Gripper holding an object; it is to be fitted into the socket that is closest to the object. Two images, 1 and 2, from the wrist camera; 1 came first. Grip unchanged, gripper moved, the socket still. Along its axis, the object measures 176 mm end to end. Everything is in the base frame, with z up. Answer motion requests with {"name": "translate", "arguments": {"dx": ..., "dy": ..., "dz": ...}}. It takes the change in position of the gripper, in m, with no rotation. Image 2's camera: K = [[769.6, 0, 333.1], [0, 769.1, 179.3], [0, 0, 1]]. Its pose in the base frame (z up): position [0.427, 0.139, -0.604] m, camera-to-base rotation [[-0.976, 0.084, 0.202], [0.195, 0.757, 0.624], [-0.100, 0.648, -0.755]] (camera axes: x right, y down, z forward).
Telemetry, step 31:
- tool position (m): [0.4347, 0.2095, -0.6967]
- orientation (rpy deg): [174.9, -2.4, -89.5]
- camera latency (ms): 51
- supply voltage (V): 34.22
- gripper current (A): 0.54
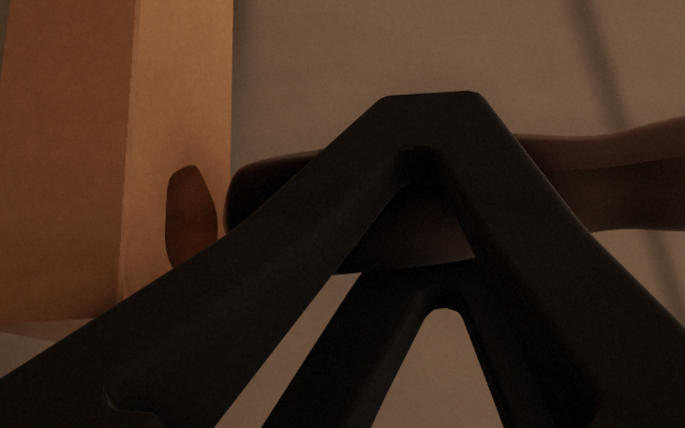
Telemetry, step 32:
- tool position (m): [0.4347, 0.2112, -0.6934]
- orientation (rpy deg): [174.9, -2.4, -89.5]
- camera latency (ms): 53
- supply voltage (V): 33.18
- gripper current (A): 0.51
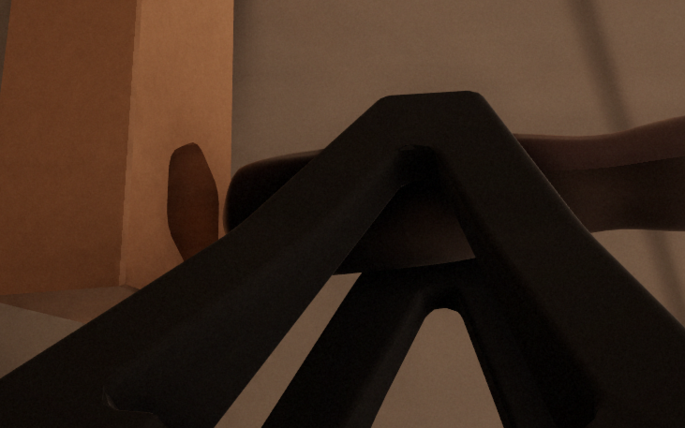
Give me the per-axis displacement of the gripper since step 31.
[0.0000, 0.0017, 0.0033]

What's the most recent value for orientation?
[174.9, -2.4, -89.5]

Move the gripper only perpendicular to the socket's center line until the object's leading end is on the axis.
{"name": "translate", "arguments": {"dx": 0.0000, "dy": 0.0002, "dz": -0.0047}}
